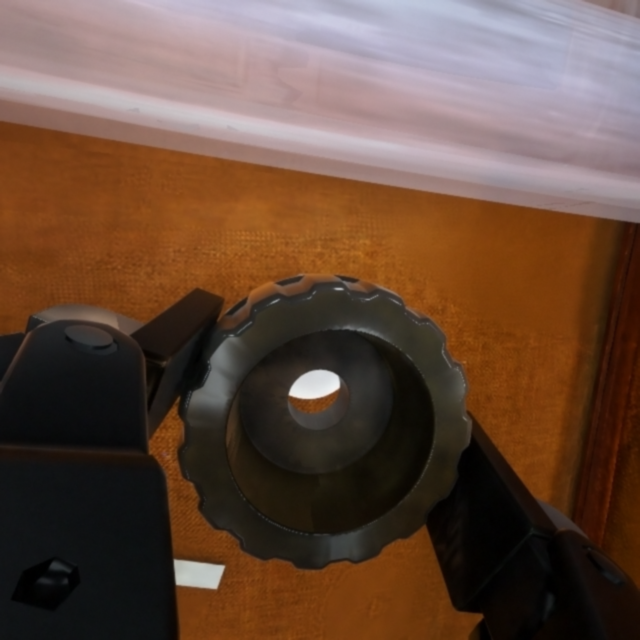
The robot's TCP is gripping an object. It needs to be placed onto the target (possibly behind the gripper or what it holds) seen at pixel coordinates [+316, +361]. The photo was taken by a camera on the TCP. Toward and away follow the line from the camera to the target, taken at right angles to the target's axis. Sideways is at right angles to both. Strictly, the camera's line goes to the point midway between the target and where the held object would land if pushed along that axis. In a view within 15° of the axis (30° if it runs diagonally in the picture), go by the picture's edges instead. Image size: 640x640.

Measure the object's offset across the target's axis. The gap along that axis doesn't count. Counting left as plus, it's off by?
4.3 mm
